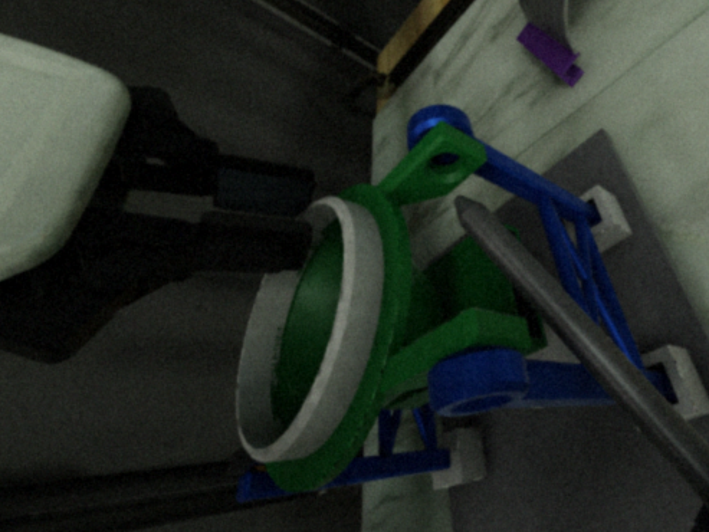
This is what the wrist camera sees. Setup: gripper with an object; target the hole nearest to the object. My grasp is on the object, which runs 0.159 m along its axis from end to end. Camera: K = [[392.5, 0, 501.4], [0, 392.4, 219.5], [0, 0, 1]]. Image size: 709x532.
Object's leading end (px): (457, 198)
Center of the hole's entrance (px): (446, 168)
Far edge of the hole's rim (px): (448, 181)
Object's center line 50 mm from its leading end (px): (543, 293)
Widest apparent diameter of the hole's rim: 41 px
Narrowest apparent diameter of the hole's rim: 28 px
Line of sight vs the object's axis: 61°
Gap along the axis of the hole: 12.1 mm
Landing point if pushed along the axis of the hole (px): (453, 175)
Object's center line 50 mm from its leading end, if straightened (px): (477, 318)

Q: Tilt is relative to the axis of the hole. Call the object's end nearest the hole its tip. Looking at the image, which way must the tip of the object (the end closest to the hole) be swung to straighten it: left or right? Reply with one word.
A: right

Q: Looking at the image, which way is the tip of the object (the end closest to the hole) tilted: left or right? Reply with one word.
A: left

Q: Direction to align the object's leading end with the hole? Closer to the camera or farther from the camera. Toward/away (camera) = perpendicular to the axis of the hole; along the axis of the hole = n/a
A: Closer

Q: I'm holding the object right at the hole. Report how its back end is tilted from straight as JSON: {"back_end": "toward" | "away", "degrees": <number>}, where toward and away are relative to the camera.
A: {"back_end": "away", "degrees": 5}

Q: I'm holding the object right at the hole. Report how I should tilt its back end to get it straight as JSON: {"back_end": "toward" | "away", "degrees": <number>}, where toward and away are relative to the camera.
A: {"back_end": "toward", "degrees": 5}
